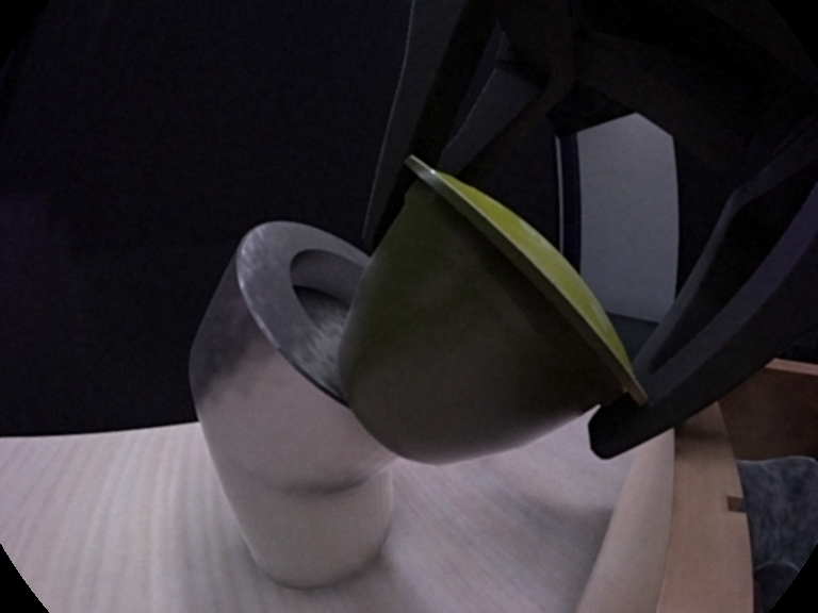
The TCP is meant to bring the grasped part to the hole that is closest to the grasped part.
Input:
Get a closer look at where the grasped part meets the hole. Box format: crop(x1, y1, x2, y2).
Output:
crop(250, 113, 750, 613)
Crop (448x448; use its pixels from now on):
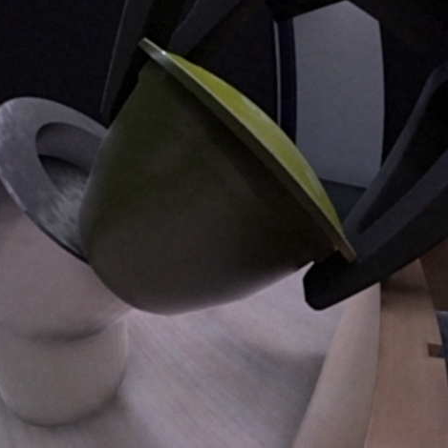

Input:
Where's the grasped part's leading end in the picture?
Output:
(132, 258)

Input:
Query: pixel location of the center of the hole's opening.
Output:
(104, 174)

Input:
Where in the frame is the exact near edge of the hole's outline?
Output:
(66, 198)

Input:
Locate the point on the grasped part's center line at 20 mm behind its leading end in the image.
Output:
(198, 197)

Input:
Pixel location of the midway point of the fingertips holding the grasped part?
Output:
(211, 204)

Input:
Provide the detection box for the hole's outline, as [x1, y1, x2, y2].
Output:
[35, 121, 164, 239]

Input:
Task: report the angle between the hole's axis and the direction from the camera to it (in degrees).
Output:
65

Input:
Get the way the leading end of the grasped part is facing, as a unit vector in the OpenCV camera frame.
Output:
[-0.65, 0.69, 0.32]

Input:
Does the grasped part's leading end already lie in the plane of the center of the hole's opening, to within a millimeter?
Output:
Yes

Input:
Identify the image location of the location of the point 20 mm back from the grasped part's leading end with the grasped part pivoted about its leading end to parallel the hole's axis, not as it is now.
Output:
(198, 197)

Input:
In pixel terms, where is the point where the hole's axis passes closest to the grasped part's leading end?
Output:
(105, 173)

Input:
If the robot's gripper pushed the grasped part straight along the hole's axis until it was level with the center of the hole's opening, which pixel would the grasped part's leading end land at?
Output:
(131, 259)

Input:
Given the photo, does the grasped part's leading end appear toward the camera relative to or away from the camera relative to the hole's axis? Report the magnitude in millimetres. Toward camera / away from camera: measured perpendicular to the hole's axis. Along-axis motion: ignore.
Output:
22.3 mm toward

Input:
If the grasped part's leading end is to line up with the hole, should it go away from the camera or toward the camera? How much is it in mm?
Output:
22.3 mm away

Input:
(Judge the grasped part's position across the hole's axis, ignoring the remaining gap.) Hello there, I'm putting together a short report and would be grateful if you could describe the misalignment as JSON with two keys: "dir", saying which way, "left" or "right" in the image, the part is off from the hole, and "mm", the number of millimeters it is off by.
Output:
{"dir": "right", "mm": 19.2}

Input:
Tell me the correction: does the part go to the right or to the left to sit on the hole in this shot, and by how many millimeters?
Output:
To the left, 19.2 millimeters

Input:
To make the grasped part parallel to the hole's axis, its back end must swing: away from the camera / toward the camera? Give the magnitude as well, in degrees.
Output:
1° toward
